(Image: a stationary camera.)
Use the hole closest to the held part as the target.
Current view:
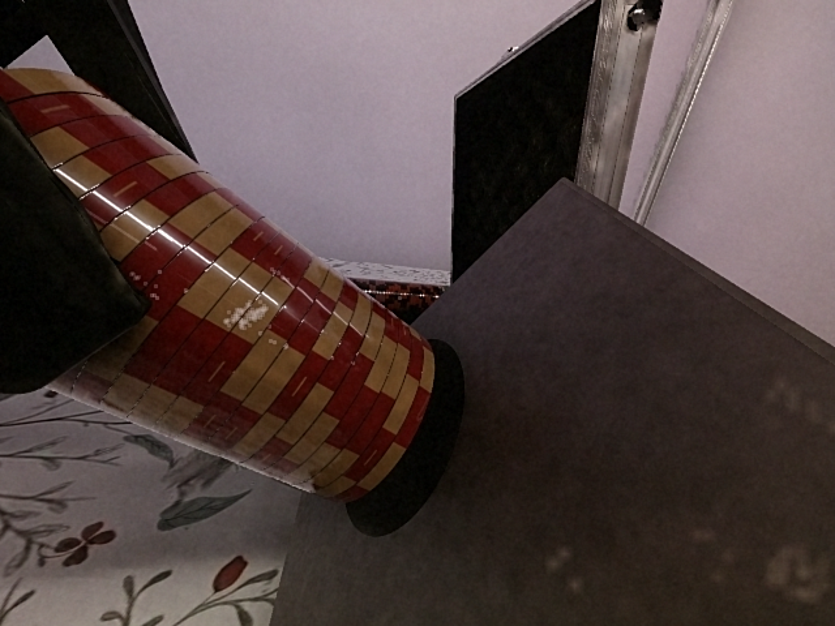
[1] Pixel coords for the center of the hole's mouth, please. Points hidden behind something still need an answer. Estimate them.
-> (396, 422)
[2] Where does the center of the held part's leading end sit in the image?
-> (372, 407)
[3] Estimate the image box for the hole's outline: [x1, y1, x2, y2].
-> [343, 338, 464, 536]
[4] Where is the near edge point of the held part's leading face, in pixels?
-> (419, 428)
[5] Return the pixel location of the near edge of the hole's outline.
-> (453, 449)
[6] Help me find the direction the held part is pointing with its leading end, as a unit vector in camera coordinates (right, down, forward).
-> [0.71, 0.57, 0.41]
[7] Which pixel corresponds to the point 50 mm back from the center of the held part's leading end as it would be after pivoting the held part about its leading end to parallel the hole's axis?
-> (123, 292)
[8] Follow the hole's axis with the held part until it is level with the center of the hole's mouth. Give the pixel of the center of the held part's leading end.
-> (398, 418)
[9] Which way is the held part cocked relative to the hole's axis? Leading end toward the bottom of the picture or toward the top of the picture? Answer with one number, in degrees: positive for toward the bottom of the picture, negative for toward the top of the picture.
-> 5
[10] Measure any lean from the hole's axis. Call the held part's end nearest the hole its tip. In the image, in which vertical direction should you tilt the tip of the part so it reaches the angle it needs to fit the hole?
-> Up
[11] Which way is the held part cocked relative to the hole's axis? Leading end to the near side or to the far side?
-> Far side
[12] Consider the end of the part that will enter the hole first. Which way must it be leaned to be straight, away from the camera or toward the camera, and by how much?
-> Toward the camera, 3°
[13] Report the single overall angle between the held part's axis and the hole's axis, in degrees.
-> 5°
